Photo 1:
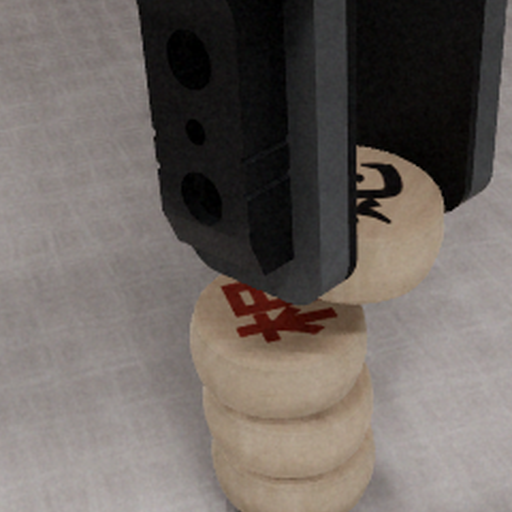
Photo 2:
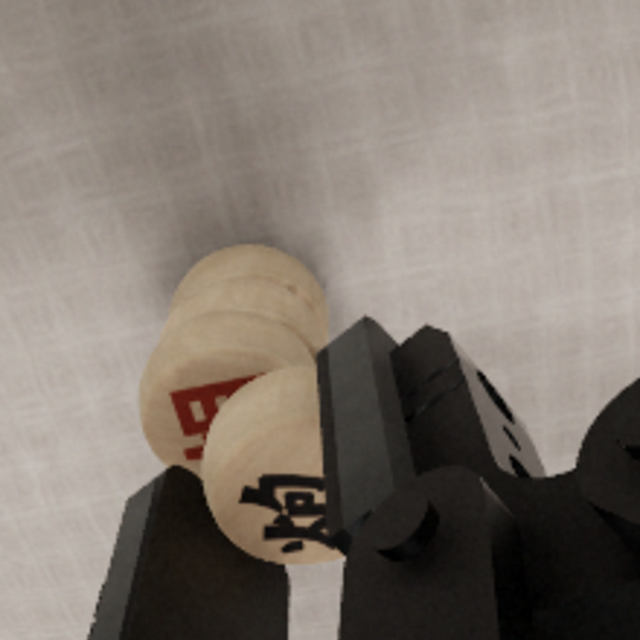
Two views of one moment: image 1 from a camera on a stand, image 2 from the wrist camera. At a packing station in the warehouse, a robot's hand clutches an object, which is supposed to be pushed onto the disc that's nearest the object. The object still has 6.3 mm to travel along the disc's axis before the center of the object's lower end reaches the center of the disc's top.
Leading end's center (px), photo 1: [342, 254]
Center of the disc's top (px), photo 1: [278, 306]
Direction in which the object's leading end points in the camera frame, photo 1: [-0.03, 0.78, 0.62]
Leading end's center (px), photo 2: [301, 440]
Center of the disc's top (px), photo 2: [229, 425]
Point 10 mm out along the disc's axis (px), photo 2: [228, 476]
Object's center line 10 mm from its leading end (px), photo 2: [311, 494]
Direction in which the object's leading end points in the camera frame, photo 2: [-0.07, -0.61, 0.79]
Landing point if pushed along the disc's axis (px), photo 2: [299, 409]
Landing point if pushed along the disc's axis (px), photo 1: [339, 291]
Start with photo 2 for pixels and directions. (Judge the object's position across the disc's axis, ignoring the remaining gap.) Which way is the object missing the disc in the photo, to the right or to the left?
It's missing it to the right.
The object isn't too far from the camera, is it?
No, it isn't.
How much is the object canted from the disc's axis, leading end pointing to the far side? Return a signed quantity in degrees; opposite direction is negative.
0
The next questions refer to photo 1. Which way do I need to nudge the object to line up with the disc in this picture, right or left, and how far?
Left, 8 mm
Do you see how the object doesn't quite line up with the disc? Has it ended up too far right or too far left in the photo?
It's ended up too far right.
